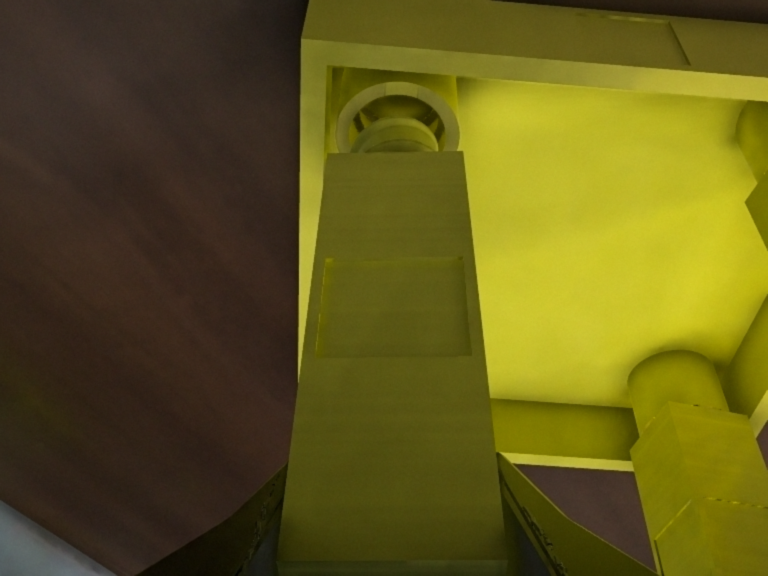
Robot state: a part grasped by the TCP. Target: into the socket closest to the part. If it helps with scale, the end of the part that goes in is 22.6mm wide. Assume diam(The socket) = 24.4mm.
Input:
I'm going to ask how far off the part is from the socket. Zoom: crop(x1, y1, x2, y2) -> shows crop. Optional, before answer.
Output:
crop(200, 60, 600, 460)
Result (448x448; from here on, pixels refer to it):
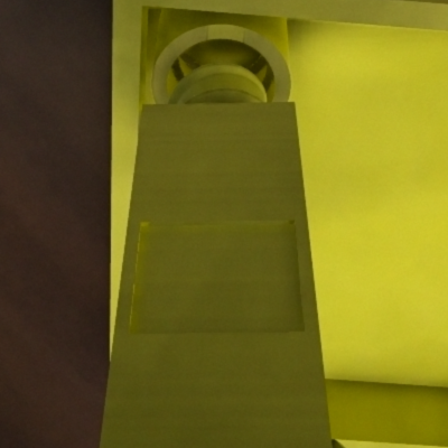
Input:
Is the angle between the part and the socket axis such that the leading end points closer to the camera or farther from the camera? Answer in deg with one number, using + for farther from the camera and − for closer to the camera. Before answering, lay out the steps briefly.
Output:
Leading end at (221, 100)
50 mm back along its center line: (220, 242)
If it were straight, that would be at (216, 250)
The difference has a component of 8.1 px closer to the camera
At about 3.96 px/mm, that's 8.1 / 3.96 = 2.0 mm
Its back end leans asin(2.0 / 50) = 2° that way, so its leading end points farther from the camera
So: 2
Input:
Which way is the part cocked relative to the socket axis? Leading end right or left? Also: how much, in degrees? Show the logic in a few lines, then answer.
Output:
Leading end at (221, 100)
50 mm back along its center line: (220, 242)
If it were straight, that would be at (216, 250)
The difference has a component of 3.3 px right
At about 5.38 px/mm, that's 3.3 / 5.38 = 0.6 mm
Its back end leans asin(0.6 / 50) = 1° that way, so its leading end points left
So: Left, 1 degree
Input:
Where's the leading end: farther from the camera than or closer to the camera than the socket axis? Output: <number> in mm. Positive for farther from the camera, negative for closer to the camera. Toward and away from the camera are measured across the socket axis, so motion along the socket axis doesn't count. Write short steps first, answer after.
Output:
Leading end at (221, 100), socket at (221, 86)
Gap along the axis ≈ 4.7 mm
Pushed straight in, it lands at (221, 88)
Its miss has a component of 1.7 px farther from the camera
Scale that way ≈ 3.72 px/mm
Offset = 1.7 / 3.72 = 0.5 mm
So: 0.5
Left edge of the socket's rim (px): (166, 85)
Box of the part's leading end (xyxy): [175, 59, 266, 138]
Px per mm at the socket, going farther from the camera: 3.7
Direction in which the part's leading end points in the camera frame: [0.01, -0.65, 0.76]
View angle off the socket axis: 33 degrees
